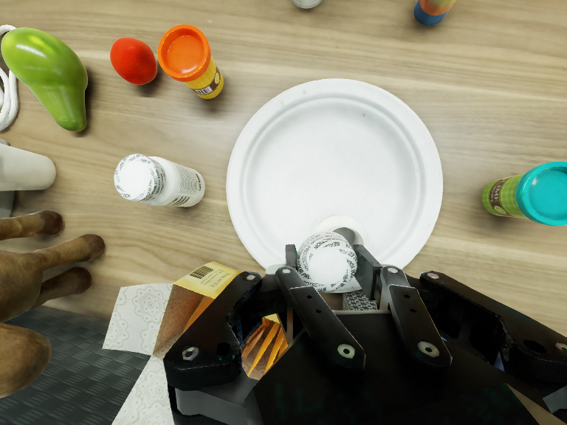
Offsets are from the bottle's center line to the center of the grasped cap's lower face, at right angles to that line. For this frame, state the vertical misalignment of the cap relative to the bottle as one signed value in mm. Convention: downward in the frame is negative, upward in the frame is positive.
-5.2 mm

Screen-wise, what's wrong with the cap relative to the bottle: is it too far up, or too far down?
It's too far down on the screen.

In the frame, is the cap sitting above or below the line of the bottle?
Below

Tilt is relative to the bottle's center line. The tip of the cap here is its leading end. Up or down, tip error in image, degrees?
Up 18°

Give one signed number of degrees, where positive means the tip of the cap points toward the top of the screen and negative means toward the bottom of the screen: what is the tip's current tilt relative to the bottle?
18

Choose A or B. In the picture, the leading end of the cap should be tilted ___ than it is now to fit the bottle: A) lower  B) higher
A

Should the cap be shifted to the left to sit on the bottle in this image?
No

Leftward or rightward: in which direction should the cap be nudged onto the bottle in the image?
Rightward

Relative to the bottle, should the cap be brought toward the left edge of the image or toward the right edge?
It should be brought toward the right edge.

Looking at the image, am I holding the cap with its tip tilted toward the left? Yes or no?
Yes
